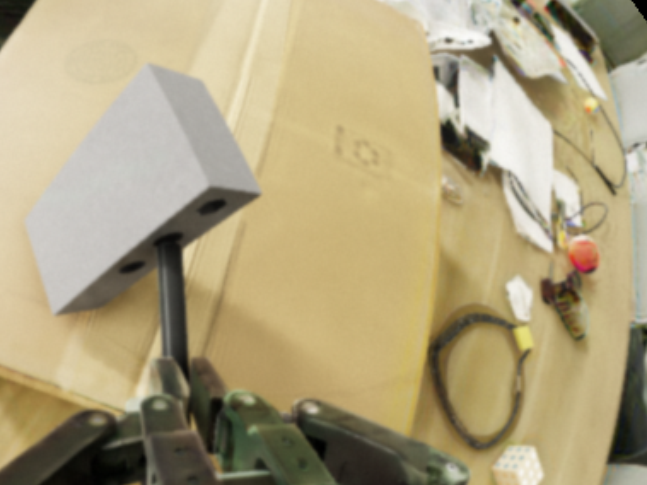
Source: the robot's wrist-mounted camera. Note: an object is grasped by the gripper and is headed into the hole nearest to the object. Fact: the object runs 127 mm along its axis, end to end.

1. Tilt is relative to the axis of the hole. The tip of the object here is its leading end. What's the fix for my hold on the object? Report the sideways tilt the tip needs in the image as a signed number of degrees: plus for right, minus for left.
-16°
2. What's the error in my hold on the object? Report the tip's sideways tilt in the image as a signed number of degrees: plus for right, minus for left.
16°
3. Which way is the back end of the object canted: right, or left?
It's canted left.
